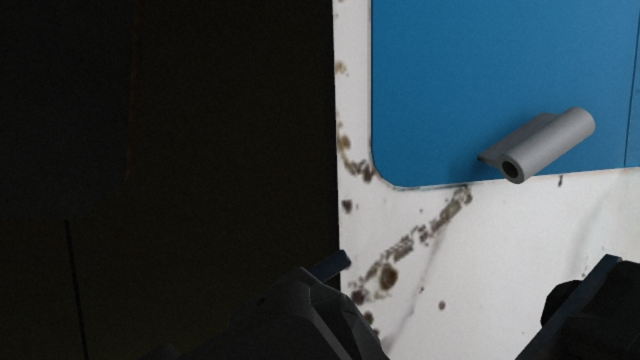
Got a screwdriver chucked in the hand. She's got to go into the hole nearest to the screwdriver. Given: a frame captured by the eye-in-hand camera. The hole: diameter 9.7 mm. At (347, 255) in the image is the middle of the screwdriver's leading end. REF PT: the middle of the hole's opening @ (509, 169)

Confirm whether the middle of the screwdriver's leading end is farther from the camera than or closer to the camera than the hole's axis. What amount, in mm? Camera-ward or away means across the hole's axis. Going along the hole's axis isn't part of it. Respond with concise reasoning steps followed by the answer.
Leading end at (347, 255), hole at (509, 169)
Gap along the axis ≈ 89.0 mm
Pushed straight in, it lands at (493, 156)
Its miss has a component of 4.5 px farther from the camera
Scale that way ≈ 1.14 px/mm
Offset = 4.5 / 1.14 = 3.9 mm
=> Farther, 3.9 mm
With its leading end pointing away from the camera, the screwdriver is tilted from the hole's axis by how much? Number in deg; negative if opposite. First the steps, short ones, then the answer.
If it were straight, the screwdriver would be seen about 81° from end-on
It's seen about 93° from end-on
Its rear end leans 93 - 81 = 12° farther from the camera, so its leading end points closer to the camera
=> -12
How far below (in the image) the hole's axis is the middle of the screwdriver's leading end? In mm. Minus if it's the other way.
-9.6
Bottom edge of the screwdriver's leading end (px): (352, 263)
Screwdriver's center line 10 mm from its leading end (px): (329, 267)
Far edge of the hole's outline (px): (505, 172)
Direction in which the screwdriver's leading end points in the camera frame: [0.84, -0.54, -0.01]
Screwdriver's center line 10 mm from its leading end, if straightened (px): (329, 268)
